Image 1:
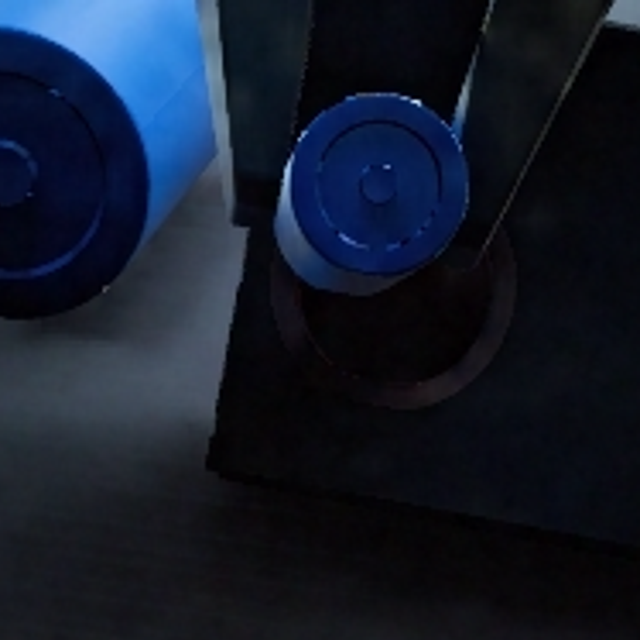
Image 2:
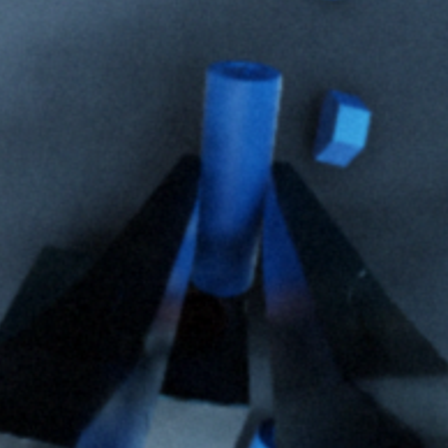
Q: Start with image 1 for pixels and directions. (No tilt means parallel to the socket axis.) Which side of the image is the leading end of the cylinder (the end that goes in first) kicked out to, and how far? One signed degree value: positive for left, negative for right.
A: 4°

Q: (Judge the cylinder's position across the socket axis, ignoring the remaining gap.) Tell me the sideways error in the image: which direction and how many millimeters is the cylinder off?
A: Left, 3.5 mm

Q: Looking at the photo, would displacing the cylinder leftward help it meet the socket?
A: No

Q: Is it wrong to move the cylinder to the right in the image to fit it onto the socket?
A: No

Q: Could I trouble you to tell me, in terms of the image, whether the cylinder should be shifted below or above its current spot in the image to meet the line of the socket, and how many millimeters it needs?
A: Below, 6.0 mm
